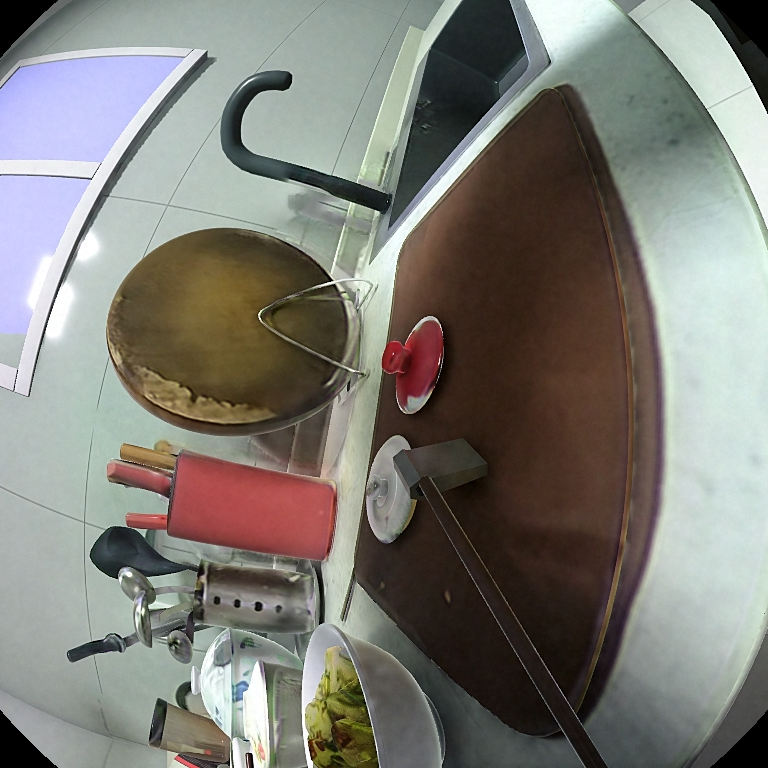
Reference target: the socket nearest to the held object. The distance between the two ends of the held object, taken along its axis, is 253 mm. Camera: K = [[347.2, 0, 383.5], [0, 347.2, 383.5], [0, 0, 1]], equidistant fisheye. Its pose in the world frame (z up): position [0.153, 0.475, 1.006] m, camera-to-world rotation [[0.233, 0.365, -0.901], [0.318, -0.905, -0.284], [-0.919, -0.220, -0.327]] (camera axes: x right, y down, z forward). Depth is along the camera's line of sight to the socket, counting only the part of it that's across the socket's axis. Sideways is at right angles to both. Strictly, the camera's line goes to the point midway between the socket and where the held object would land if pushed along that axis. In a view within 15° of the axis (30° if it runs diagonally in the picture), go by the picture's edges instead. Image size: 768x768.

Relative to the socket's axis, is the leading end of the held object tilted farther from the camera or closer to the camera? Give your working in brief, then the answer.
Leading end at (423, 479)
50 mm back along its center line: (464, 549)
If it were straight, that would be at (469, 550)
The difference has a component of 3.8 px closer to the camera
At about 1.53 px/mm, that's 3.8 / 1.53 = 2.5 mm
Its rear end leans asin(2.5 / 50) = 3° that way, so its leading end points farther from the camera
=> Farther
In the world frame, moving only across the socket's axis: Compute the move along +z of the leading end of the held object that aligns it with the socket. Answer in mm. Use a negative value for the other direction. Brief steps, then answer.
Move right ≈ -3.3 mm, along [-0.04, 0.72, -0.69]
Move farther from the camera ≈ 6.9 mm, along [0.04, -0.69, -0.72]
z: -3.3 × -0.69 + 6.9 × -0.72 = -2.7 mm
=> -2.7
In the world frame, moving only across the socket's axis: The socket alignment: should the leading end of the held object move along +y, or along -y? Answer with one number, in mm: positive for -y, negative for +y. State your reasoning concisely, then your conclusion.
Move right ≈ -3.3 mm, along [-0.04, 0.72, -0.69]
Move farther from the camera ≈ 6.9 mm, along [0.04, -0.69, -0.72]
y: -3.3 × 0.72 + 6.9 × -0.69 = -7.1 mm
=> 7.1
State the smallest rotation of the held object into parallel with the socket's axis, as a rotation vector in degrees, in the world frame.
[0, 3, -1]
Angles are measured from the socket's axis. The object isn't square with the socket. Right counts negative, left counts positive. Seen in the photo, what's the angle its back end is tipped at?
2°
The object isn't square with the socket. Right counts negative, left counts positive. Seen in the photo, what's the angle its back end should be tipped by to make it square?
-2°
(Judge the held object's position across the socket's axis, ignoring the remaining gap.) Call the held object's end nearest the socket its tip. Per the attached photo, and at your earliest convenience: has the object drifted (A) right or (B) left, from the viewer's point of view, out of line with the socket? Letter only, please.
A
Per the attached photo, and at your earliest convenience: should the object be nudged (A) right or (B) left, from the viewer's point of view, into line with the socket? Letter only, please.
B
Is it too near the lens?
Yes
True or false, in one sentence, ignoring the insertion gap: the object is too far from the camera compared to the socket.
False, it is not too far from the camera.
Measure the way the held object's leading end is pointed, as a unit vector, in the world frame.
[-1.00, -0.07, -0.05]
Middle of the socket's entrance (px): (422, 490)
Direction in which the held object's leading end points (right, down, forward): [-0.20, -0.29, 0.93]
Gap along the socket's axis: 1.6 mm
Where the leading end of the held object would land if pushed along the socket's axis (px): (422, 477)
